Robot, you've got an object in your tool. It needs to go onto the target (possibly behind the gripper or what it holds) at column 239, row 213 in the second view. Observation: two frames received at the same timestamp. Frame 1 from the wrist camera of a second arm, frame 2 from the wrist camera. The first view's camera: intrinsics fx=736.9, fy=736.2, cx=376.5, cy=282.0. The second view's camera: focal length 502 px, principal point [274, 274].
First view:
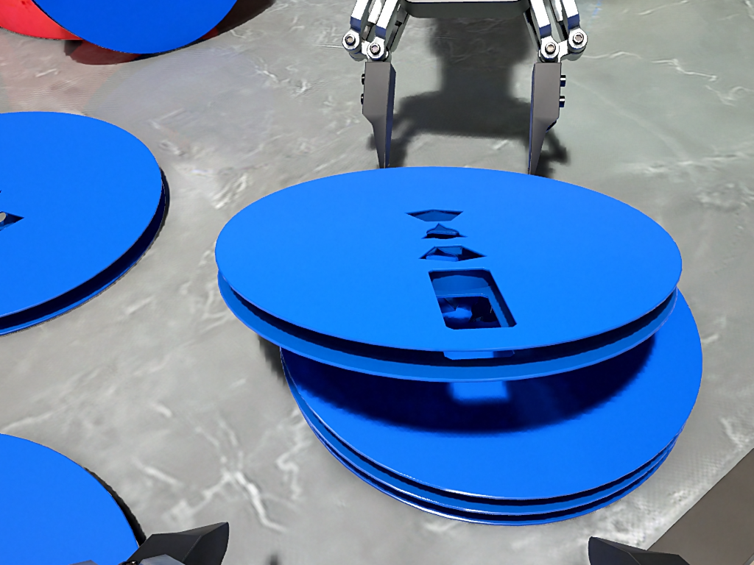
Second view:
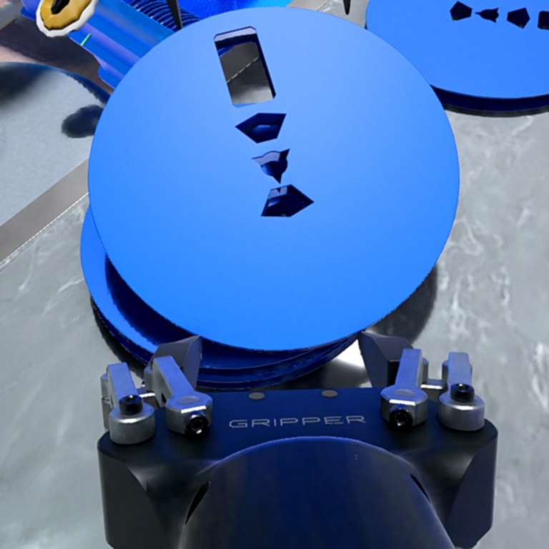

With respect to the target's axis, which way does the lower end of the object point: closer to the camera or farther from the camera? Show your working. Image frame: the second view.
If it were straight, the object would be seen about 42° from end-on
It's seen about 25° from end-on
Its back end leans 42 - 25 = 17° closer to the camera, so its lower end points farther from the camera
Answer: Farther
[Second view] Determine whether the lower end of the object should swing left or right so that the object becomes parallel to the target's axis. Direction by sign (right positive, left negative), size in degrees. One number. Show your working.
Lower end at [273, 174]
10 mm back along its center line: [273, 165]
If it were straight, that would be at [272, 160]
The difference has a component of 0.7 px right
At about 2.07 px/mm, that's 0.7 / 2.07 = 0.3 mm
Its back end leans asin(0.3 / 10) = 2° that way, so its lower end points left
Answer: 2
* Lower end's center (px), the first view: [442, 259]
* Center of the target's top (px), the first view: [486, 310]
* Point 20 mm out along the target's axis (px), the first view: [492, 277]
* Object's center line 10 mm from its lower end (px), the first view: [442, 236]
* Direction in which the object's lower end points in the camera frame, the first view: [0.01, 0.90, 0.44]
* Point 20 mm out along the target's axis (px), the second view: [234, 190]
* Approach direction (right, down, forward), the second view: [0.08, 0.51, 0.86]
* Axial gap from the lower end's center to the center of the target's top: 27.8 mm
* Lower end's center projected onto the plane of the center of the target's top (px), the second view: [278, 208]
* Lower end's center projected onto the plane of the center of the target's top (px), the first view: [436, 307]
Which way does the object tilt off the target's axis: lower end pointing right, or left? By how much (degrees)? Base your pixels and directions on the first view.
Right, 5°
